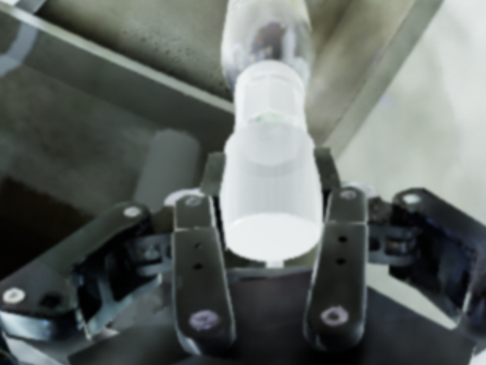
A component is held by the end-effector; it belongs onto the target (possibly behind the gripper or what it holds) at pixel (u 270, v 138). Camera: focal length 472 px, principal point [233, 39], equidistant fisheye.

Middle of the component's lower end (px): [269, 152]
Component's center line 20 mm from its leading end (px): [270, 191]
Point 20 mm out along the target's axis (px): [271, 170]
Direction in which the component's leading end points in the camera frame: [0.03, -0.57, 0.82]
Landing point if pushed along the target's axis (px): [269, 142]
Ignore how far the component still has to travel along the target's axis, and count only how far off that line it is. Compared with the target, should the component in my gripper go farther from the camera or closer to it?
It should go closer to the camera.
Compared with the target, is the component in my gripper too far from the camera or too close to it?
It's too far from the camera.
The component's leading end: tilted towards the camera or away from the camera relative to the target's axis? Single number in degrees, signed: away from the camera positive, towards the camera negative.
-10
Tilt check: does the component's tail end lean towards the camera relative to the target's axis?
No
